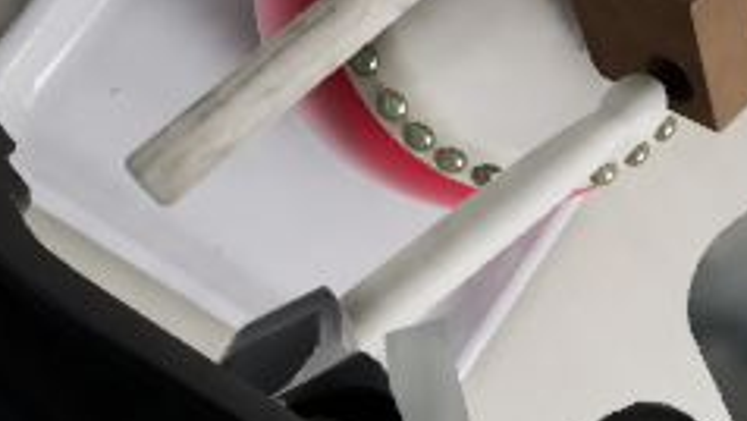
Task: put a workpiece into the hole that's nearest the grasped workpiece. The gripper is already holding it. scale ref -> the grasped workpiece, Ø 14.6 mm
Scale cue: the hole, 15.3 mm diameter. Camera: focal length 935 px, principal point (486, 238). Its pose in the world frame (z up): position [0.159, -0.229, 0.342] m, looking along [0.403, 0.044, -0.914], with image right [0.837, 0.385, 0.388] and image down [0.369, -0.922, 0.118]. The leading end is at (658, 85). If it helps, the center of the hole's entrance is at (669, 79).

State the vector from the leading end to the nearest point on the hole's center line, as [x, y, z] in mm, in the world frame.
[-0.1, 0.0, 2.0]
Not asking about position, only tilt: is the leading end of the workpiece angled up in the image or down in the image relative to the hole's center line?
down
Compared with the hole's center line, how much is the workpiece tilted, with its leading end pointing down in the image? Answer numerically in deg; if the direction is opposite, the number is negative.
4.1
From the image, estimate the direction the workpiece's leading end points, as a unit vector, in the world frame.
[0.53, 0.84, -0.08]
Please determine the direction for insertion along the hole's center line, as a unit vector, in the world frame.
[0.44, 0.90, 0.00]
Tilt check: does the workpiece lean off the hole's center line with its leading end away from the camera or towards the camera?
away
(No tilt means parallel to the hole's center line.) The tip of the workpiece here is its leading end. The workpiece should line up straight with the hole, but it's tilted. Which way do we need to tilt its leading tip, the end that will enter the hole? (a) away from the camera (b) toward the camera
b
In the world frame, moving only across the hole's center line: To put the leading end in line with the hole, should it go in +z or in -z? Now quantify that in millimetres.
+z, 2 mm
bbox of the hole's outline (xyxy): [646, 54, 693, 103]
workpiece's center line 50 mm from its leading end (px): (512, 201)
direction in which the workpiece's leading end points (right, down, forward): [0.74, -0.59, 0.33]
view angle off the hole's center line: 62.9°
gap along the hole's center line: 2 mm
